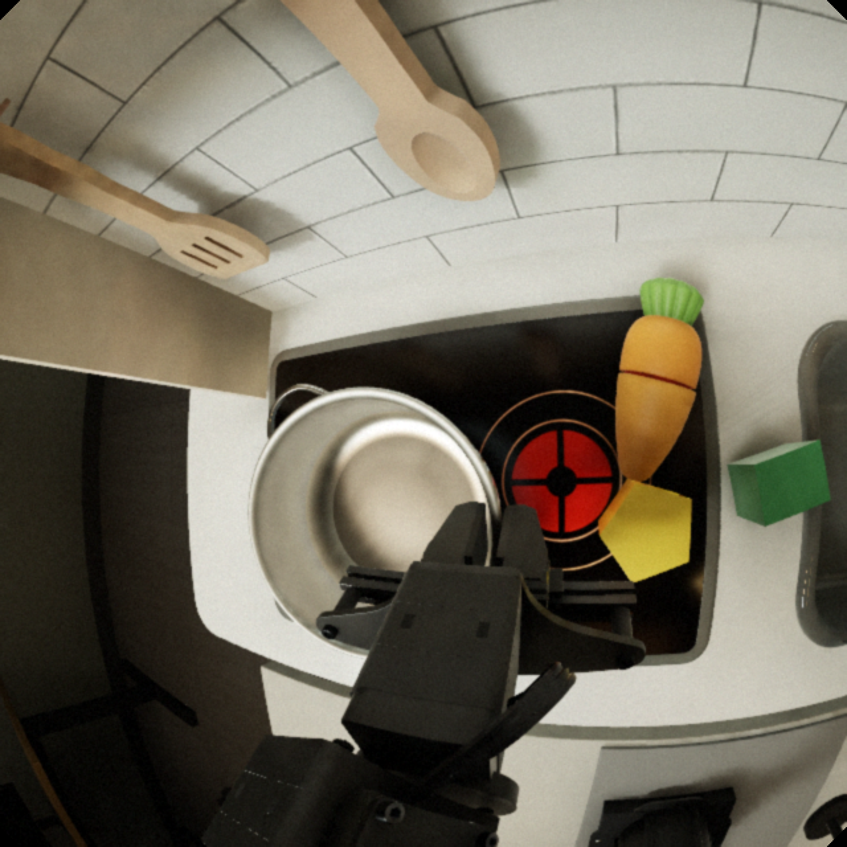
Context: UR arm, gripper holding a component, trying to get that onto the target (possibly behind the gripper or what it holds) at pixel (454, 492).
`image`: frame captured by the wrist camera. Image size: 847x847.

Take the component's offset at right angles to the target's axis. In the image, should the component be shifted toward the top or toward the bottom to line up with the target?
Toward the top

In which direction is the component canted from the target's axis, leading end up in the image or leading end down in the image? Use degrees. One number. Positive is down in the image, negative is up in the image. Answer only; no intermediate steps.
-4

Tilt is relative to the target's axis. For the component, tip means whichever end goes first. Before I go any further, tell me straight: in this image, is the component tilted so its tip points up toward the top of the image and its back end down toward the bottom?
Yes

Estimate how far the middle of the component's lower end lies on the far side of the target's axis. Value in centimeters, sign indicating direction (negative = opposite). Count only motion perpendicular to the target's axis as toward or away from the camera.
2.95

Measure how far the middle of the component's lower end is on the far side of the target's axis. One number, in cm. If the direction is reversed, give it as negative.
2.95

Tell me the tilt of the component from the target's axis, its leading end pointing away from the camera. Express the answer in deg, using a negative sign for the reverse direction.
6

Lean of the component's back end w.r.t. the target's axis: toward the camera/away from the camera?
toward
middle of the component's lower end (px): (399,513)
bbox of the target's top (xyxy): [276, 304, 694, 652]
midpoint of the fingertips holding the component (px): (497,524)
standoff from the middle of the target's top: 1.03 cm
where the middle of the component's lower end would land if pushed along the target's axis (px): (408,511)
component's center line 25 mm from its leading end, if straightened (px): (376,519)
